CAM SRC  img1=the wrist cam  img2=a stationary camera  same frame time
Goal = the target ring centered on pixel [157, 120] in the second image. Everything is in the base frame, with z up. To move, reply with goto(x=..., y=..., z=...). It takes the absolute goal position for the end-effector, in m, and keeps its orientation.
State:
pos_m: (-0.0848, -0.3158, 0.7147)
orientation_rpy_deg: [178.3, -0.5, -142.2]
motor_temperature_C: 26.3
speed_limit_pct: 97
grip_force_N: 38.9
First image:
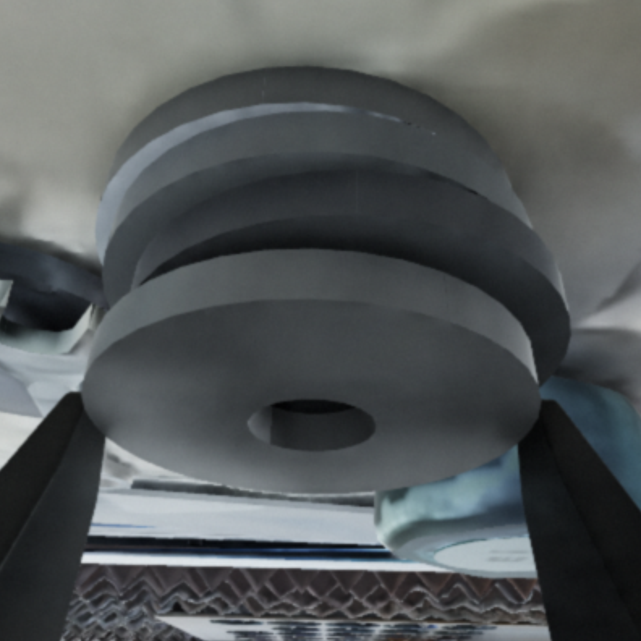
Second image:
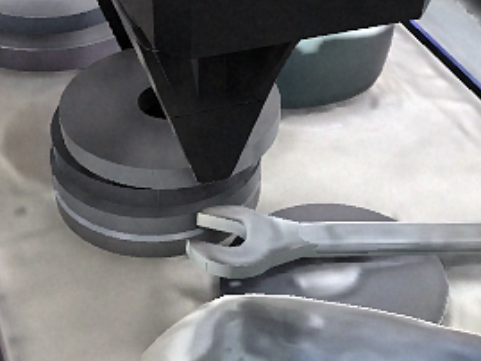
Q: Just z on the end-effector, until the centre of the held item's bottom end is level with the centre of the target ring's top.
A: goto(x=-0.0848, y=-0.3158, z=0.7115)
